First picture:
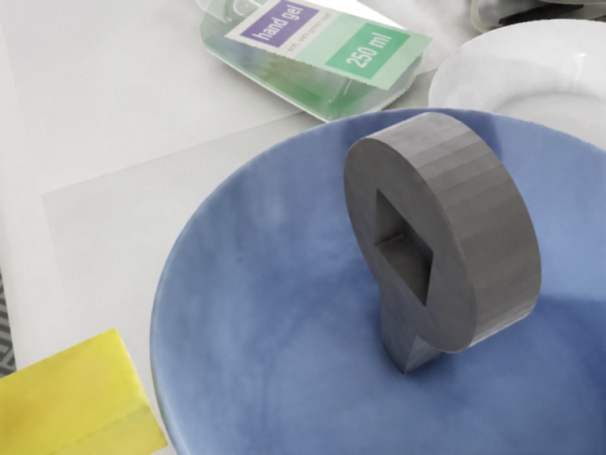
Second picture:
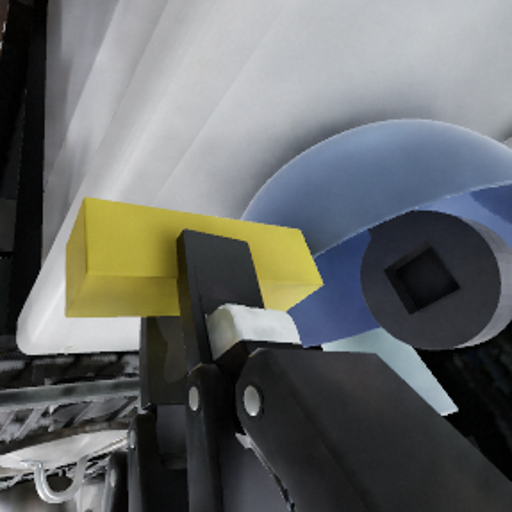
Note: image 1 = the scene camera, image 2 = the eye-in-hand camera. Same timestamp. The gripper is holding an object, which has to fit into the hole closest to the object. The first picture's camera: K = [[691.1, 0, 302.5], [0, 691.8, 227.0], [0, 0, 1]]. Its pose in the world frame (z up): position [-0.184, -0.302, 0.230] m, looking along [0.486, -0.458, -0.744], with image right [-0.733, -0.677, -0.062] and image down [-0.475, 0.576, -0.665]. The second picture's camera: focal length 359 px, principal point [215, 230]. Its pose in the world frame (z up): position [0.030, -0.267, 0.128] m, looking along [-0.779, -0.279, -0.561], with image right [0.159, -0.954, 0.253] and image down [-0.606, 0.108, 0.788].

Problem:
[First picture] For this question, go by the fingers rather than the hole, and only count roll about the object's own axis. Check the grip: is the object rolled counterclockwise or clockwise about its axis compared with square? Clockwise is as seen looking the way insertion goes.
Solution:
clockwise
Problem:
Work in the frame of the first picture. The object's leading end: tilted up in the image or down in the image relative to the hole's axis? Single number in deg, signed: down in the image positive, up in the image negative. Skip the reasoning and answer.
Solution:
+0.1
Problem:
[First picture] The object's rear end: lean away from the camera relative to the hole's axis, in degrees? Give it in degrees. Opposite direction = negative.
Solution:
+0.9
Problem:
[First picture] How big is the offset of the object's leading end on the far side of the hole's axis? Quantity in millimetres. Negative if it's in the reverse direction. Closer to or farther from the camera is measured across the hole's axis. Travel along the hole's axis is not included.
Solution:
-0.2
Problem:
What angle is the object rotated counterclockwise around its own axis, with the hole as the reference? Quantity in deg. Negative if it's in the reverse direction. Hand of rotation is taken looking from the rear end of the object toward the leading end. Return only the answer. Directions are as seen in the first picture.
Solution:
-1.3
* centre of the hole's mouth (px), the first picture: [401, 247]
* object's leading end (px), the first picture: [142, 386]
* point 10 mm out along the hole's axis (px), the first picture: [372, 261]
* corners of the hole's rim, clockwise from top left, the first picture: [376, 186], [433, 251], [425, 308], [374, 244]
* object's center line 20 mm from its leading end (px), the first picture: [68, 421]
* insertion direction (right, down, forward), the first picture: [0.88, -0.39, 0.28]
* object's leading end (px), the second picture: [290, 272]
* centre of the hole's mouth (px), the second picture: [418, 278]
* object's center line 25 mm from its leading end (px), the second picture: [238, 269]
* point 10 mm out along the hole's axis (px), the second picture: [407, 277]
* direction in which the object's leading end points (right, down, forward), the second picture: [0.85, 0.11, 0.52]
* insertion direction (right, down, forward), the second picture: [0.85, 0.10, 0.52]
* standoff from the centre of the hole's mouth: 83.0 mm
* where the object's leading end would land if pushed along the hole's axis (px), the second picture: [411, 278]
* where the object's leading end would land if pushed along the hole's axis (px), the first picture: [407, 259]
